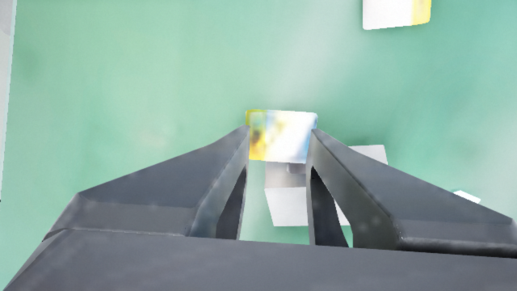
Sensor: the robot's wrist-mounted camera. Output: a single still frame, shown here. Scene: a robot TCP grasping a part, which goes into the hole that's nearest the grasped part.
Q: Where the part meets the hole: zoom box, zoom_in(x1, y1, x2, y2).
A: zoom_in(150, 0, 400, 250)
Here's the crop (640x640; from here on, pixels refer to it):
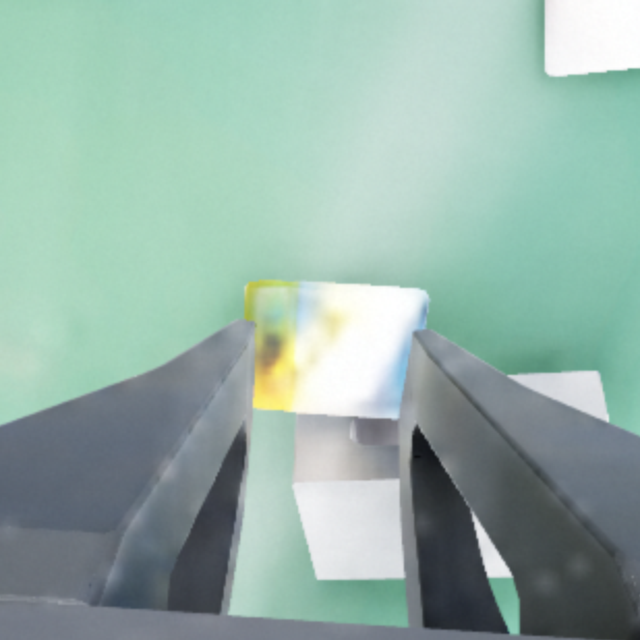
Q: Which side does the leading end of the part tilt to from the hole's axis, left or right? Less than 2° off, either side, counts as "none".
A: left
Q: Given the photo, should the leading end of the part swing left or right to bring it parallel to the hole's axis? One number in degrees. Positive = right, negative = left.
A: 10.3
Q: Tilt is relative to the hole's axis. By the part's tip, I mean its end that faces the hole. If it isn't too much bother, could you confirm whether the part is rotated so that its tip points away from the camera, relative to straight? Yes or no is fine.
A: No
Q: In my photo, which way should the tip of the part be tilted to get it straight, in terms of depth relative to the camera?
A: Away from the camera
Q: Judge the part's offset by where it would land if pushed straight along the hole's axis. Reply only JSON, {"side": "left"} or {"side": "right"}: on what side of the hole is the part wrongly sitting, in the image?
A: {"side": "left"}
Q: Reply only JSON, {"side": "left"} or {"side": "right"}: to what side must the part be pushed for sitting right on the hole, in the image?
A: {"side": "right"}
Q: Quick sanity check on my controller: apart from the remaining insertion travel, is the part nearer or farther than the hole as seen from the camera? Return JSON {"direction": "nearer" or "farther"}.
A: {"direction": "farther"}
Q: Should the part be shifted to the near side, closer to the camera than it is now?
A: Yes
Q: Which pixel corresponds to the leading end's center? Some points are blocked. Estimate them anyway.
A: (325,410)
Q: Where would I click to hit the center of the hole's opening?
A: (438,427)
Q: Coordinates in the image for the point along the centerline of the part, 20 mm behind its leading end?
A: (335,298)
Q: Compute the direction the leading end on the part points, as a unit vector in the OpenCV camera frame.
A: [-0.03, 0.75, 0.66]
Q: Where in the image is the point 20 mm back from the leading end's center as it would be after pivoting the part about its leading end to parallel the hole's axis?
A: (308,320)
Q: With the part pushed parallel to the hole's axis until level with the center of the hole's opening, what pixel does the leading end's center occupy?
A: (328,427)
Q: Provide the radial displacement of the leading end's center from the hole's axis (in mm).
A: 16 mm
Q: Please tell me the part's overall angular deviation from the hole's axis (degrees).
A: 15.2°
